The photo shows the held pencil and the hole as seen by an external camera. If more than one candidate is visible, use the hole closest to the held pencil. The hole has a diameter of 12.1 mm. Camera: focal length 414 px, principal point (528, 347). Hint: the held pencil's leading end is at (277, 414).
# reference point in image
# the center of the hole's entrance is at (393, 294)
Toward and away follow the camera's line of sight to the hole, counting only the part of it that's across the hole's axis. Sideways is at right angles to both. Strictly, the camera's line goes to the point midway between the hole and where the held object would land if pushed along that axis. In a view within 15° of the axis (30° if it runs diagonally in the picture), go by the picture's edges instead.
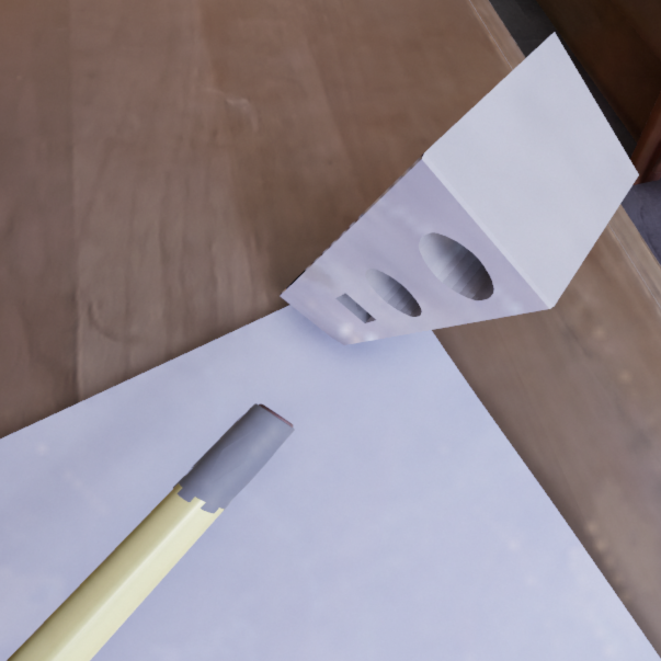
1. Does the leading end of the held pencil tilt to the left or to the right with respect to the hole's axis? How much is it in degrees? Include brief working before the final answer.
Leading end at (277, 414)
20 mm back along its center line: (168, 532)
If it were straight, that would be at (170, 532)
The difference has a component of 1.9 px to the left
At about 7.86 px/mm, that's 1.9 / 7.86 = 0.2 mm
Its back end leans asin(0.2 / 20) = 1° that way, so its leading end points to the right
Answer: right, 1 degree

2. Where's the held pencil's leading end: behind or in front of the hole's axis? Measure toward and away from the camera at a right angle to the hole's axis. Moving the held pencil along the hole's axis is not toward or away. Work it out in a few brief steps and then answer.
Leading end at (277, 414), hole at (393, 294)
Gap along the axis ≈ 26.8 mm
Pushed straight in, it lands at (384, 296)
Its miss has a component of 7.4 px away from the viewer
Scale that way ≈ 1.85 px/mm
Offset = 7.4 / 1.85 = 4.0 mm
Answer: behind

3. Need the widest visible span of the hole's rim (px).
70 px

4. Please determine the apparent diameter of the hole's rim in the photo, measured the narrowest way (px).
23 px

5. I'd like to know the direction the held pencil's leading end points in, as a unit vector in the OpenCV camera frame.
[0.50, -0.75, 0.44]

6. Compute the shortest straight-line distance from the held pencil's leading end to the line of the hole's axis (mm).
4.1 mm
